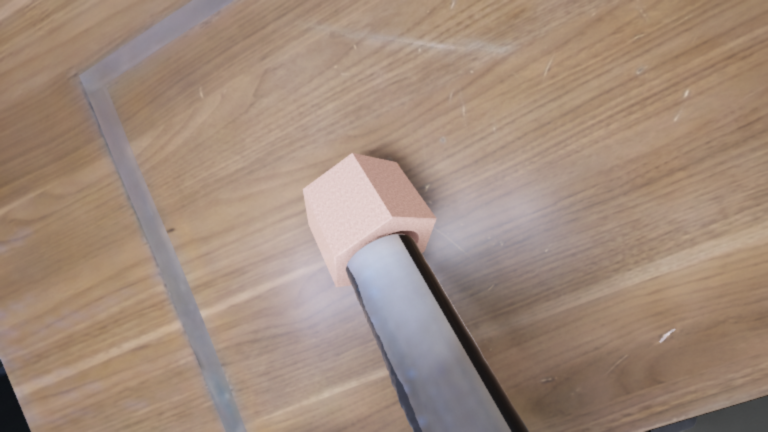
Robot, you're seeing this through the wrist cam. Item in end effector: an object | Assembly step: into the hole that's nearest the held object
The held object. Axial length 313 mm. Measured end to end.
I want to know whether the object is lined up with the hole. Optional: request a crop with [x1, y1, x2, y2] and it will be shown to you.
[200, 112, 520, 432]
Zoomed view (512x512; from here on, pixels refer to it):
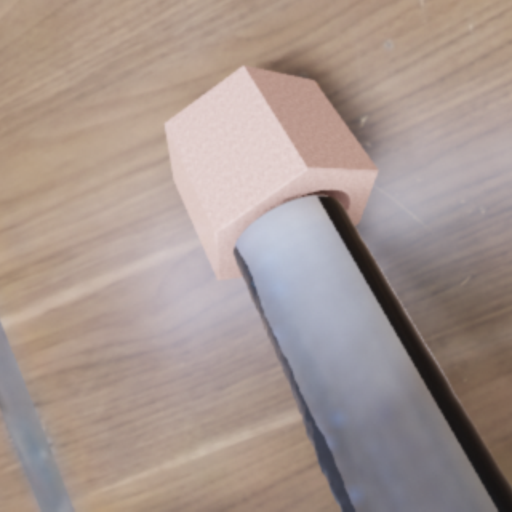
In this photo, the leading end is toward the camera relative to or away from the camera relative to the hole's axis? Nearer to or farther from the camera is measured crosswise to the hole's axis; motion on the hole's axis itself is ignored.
toward
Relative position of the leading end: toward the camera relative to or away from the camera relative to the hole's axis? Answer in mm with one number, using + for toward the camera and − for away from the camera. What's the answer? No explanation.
7.1
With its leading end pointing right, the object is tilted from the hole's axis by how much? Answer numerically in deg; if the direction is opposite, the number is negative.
1.5
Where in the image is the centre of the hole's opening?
(297, 227)
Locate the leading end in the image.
(287, 228)
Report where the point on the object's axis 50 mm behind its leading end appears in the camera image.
(348, 346)
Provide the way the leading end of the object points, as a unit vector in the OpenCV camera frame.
[-0.42, -0.75, 0.51]
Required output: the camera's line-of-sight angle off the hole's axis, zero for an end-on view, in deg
65.5 degrees
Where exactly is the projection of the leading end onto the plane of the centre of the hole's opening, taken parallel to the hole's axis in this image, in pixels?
(286, 225)
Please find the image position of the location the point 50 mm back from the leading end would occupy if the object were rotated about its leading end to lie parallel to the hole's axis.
(352, 344)
